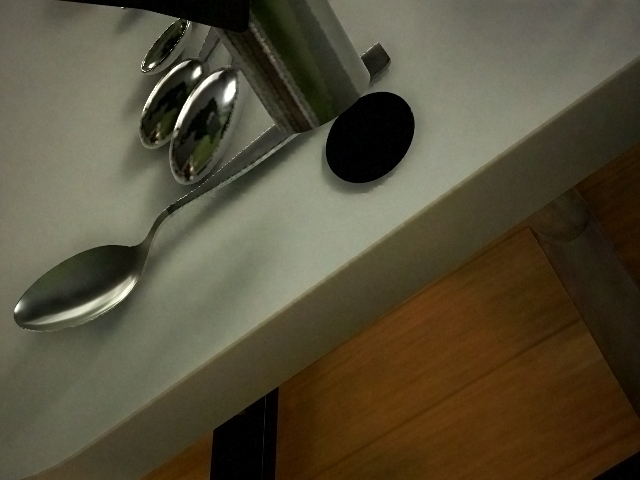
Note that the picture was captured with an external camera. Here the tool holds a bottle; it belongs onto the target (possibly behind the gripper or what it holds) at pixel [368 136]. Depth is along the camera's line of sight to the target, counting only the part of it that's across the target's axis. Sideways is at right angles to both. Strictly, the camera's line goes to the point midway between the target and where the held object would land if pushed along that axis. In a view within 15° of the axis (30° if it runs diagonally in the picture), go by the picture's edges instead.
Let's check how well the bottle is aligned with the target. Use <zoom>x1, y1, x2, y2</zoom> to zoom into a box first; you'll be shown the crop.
<zoom>180, 0, 520, 340</zoom>
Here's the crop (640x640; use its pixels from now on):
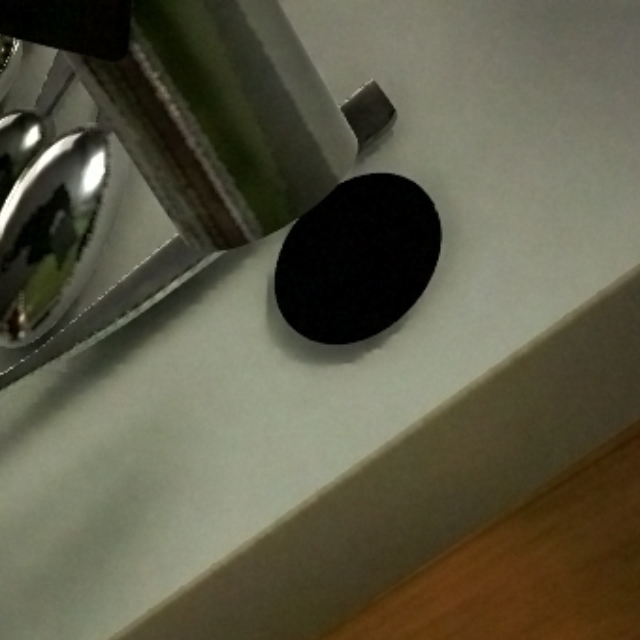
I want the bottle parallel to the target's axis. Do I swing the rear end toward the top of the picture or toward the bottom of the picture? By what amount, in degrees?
15° down
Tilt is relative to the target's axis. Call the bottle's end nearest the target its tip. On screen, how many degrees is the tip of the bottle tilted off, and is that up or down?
15°, down
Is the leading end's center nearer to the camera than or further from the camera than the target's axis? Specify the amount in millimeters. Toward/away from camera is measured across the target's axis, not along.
1.6 mm nearer
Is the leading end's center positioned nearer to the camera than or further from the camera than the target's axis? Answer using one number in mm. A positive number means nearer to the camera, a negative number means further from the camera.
+1.6
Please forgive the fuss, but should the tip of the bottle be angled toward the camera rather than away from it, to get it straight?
No
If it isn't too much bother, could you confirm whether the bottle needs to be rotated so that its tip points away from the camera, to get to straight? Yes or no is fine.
Yes
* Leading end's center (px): (268, 188)
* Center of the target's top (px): (354, 256)
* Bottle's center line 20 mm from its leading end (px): (206, 85)
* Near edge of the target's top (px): (408, 305)
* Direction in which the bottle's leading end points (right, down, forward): [0.48, 0.72, 0.50]
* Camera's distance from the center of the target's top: 30.7 cm
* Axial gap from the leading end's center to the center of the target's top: 27.6 mm
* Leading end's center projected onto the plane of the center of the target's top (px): (354, 266)
